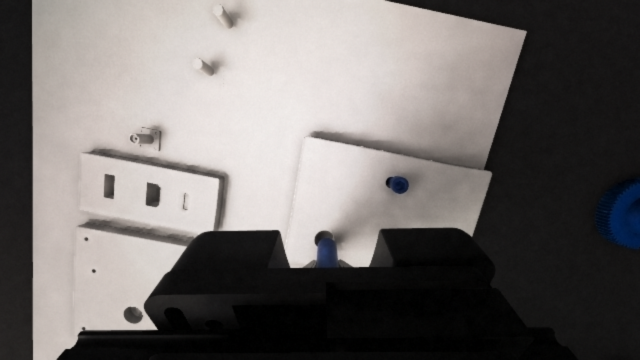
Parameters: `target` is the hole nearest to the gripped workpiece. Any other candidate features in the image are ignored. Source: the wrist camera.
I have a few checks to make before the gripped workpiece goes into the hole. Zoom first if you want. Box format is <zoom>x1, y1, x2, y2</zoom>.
<zoom>270, 200, 370, 300</zoom>
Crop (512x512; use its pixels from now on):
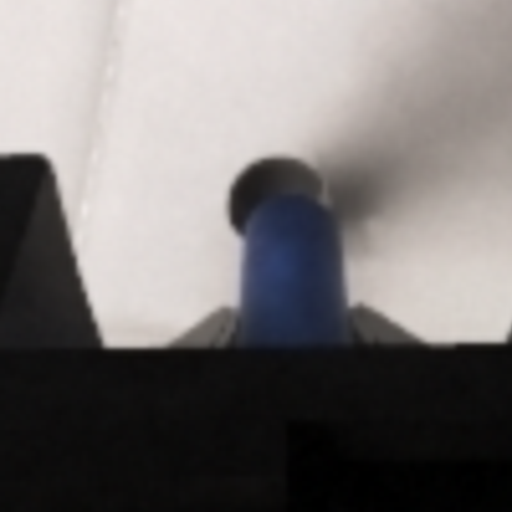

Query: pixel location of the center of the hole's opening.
[278, 206]

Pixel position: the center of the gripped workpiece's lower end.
[292, 238]

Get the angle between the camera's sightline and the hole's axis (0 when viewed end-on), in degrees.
24 degrees

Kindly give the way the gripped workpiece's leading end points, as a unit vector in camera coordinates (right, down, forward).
[0.02, -0.17, 0.99]

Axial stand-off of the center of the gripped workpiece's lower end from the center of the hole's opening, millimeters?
3.4 mm

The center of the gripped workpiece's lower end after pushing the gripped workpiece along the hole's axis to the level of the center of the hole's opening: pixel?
[292, 229]

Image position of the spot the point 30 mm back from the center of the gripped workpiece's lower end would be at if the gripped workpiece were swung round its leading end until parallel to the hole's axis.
[296, 337]

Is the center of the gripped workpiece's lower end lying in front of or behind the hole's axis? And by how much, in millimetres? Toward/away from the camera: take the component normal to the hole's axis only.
Behind, 4.1 mm

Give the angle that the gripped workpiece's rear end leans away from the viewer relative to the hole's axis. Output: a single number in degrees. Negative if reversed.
1
